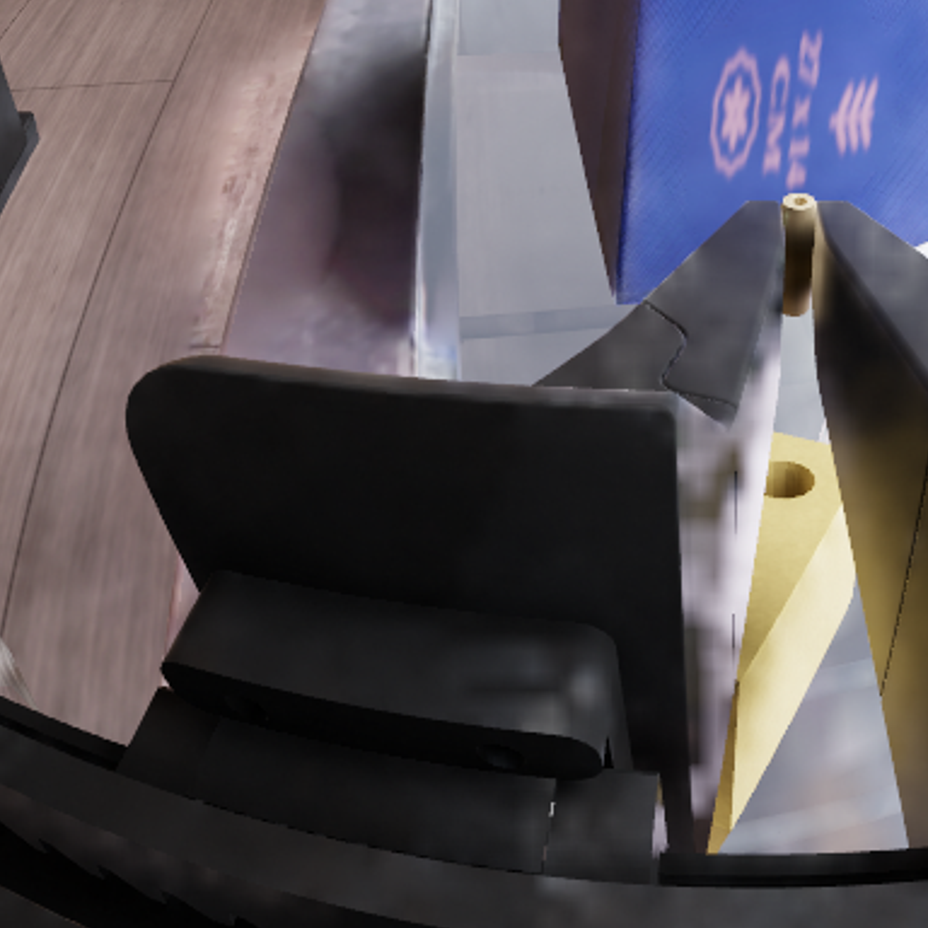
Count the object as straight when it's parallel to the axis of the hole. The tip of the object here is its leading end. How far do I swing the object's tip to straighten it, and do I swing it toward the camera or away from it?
11.5°, toward the camera
